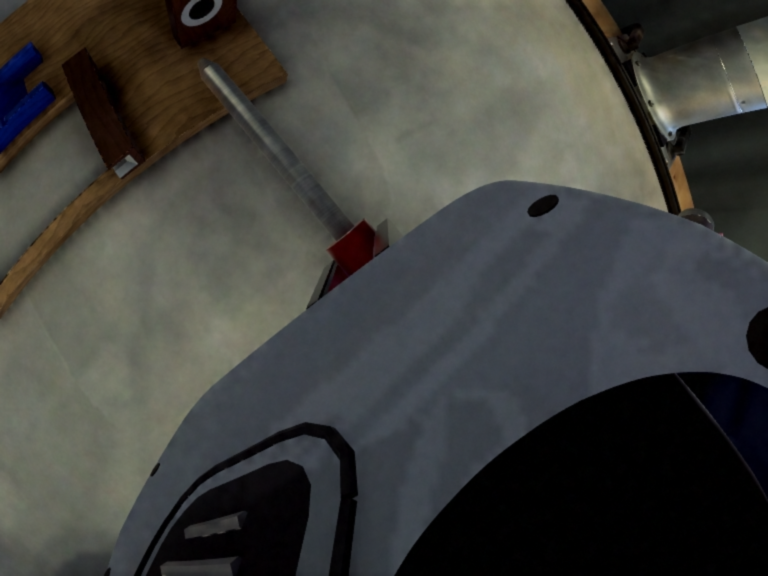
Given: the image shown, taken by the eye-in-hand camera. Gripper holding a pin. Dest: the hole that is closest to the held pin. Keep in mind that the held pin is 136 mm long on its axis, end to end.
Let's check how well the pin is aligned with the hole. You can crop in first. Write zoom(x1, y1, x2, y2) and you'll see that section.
zoom(110, 0, 280, 170)
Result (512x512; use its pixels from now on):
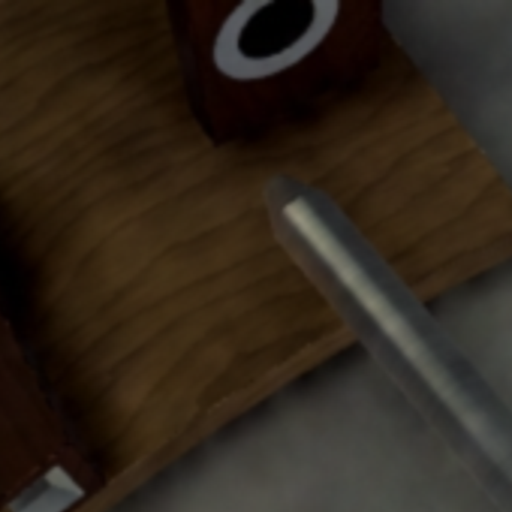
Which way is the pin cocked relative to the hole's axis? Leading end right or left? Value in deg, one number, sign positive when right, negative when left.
-4
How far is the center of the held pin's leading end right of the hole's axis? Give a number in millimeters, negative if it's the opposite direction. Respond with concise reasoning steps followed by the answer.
Leading end at [273, 183], hole at [276, 27]
Gap along the axis ≈ 31.0 mm
Pushed straight in, it lands at [190, 58]
Its miss has a component of 88.6 px left
Scale that way ≈ 6.81 px/mm
Offset = 88.6 / 6.81 = 13.0 mm
=> -13.0
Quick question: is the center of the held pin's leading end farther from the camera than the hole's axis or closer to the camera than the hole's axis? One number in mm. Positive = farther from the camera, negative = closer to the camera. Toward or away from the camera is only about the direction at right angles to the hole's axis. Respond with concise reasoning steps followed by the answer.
Leading end at [273, 183], hole at [276, 27]
Gap along the axis ≈ 31.0 mm
Pushed straight in, it lands at [190, 58]
Its miss has a component of 24.3 px closer to the camera
Scale that way ≈ 3.84 px/mm
Offset = 24.3 / 3.84 = 6.3 mm
=> -6.3
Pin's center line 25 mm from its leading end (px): [368, 295]
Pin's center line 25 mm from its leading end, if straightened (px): [356, 304]
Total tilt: 4°
